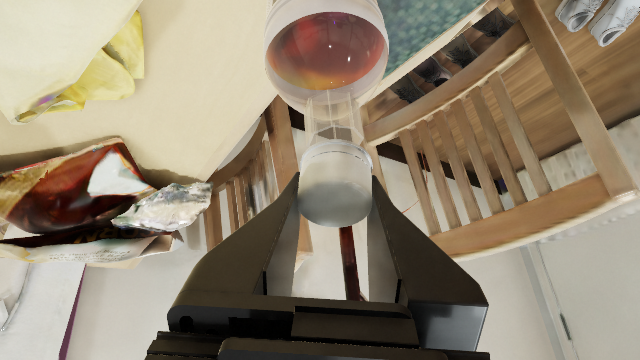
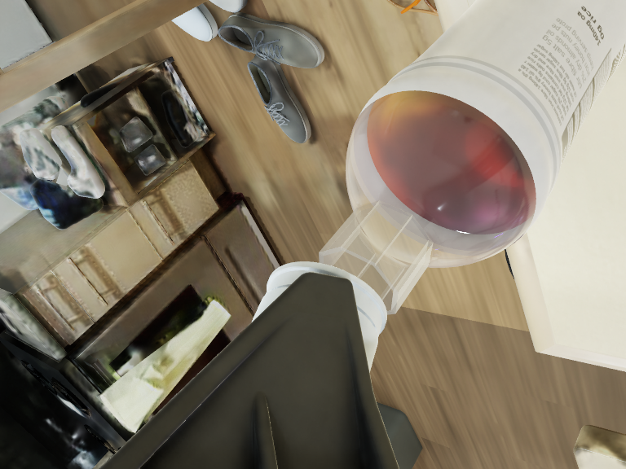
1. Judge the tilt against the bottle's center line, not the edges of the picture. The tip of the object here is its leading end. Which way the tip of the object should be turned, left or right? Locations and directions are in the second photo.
It should be turned to the right.
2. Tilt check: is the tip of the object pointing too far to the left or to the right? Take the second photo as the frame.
left
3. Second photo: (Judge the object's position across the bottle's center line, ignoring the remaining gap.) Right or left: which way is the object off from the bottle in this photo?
It's off to the left.
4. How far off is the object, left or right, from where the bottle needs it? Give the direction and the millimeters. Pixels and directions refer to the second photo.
3 mm left
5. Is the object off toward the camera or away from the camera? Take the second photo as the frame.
toward the camera
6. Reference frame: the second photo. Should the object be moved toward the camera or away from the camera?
away from the camera
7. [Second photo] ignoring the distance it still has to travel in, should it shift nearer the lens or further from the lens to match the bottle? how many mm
further from the lens, 1 mm
